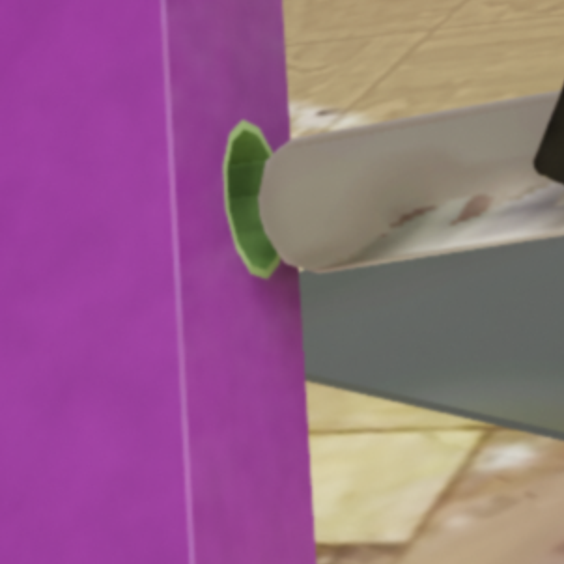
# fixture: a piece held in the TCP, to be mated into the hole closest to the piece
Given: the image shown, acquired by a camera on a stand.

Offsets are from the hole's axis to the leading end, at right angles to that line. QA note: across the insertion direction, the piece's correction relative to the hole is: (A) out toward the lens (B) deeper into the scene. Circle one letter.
B
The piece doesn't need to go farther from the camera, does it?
Yes, it does.
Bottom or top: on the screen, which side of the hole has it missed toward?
bottom
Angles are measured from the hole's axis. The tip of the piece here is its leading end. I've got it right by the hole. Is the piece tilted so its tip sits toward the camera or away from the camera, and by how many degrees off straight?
Tip away from the camera, 4°
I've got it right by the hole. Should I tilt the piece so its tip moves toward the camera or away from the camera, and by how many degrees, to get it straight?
Tip toward the camera, 4°
